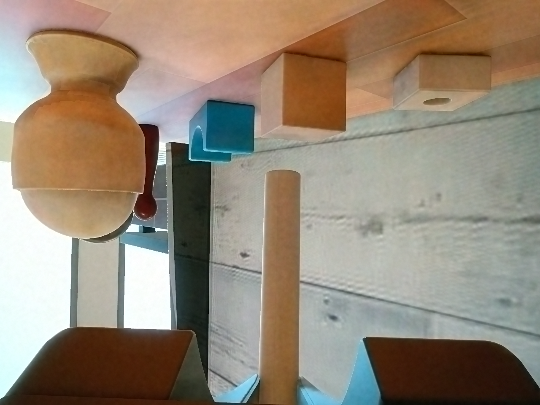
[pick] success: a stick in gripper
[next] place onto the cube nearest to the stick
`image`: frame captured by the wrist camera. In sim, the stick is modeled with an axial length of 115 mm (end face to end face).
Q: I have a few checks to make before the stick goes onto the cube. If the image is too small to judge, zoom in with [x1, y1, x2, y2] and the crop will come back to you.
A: [100, 50, 370, 320]
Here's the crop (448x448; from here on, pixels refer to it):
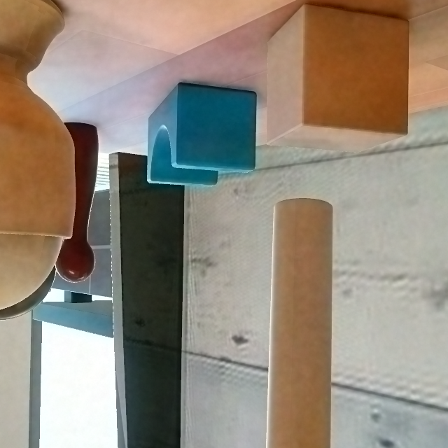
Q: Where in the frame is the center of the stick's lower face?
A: (303, 206)
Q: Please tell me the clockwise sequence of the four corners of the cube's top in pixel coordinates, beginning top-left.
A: (265, 145), (302, 124), (409, 135), (358, 153)
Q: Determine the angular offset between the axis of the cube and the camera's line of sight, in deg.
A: 78.8°
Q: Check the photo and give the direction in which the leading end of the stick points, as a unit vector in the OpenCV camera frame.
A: [0.02, -0.98, 0.21]
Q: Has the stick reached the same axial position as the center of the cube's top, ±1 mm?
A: No
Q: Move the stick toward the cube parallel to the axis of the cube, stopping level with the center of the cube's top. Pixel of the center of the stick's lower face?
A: (304, 136)
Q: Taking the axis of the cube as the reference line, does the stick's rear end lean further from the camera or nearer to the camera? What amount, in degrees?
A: Nearer, 11.1°
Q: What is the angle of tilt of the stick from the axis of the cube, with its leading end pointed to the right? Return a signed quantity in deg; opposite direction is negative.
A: -0.6
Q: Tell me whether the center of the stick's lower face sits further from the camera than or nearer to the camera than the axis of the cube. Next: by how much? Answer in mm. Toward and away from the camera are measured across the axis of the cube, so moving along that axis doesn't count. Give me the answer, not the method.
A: Nearer, 5.0 mm
